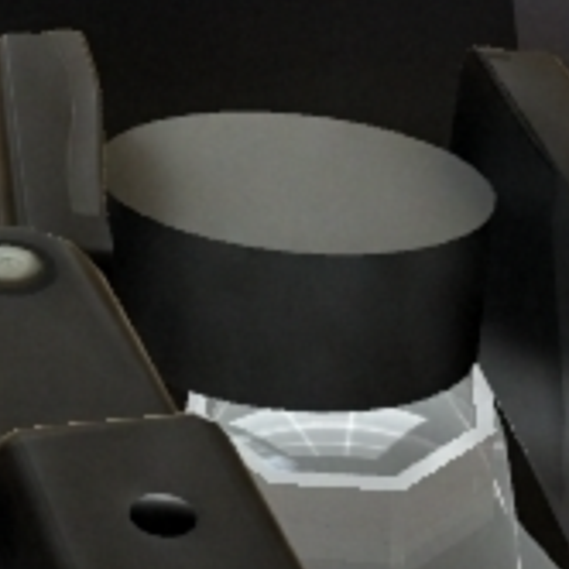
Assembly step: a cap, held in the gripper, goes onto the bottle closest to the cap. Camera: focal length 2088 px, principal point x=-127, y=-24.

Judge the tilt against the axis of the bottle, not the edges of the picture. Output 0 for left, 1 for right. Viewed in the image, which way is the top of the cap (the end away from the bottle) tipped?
1

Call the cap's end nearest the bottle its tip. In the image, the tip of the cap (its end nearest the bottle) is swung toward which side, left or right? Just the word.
left

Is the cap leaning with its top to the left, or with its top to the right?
Top to the right

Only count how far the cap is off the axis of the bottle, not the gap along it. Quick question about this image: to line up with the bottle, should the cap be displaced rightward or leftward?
It should be displaced rightward.

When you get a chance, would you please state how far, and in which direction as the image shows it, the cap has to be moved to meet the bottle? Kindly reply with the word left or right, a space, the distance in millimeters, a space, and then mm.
right 4.4 mm

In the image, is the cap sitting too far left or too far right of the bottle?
Left

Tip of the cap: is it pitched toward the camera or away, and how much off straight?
Toward, 14.9°

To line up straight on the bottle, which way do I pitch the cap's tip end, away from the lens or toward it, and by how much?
Away from the lens, 14.9°
